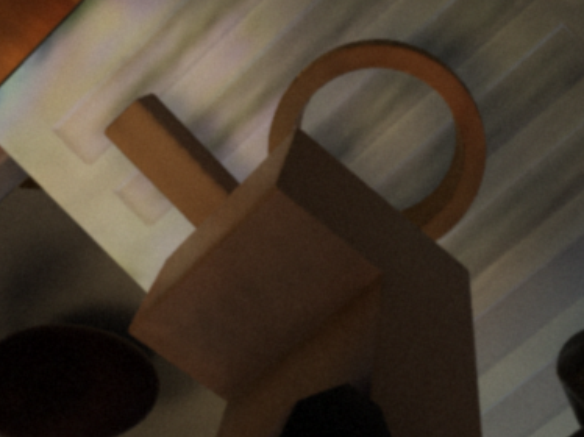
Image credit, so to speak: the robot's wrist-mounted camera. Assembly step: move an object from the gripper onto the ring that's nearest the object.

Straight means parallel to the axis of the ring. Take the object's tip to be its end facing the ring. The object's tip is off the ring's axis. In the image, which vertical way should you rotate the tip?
Down

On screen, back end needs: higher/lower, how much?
Higher, 15.0°

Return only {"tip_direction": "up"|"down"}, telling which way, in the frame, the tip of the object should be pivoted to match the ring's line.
{"tip_direction": "down"}

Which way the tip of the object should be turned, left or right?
It should be turned to the left.

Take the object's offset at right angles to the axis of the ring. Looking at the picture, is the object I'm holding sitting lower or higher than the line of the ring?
lower

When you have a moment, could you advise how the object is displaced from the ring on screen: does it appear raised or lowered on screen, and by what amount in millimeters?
Lowered, 6.5 mm

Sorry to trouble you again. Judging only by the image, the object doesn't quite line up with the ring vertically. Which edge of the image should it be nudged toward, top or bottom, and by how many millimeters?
Top, 6.5 mm

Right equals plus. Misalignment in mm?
-7.4 mm

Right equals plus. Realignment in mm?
7.4 mm

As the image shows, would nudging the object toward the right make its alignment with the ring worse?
No
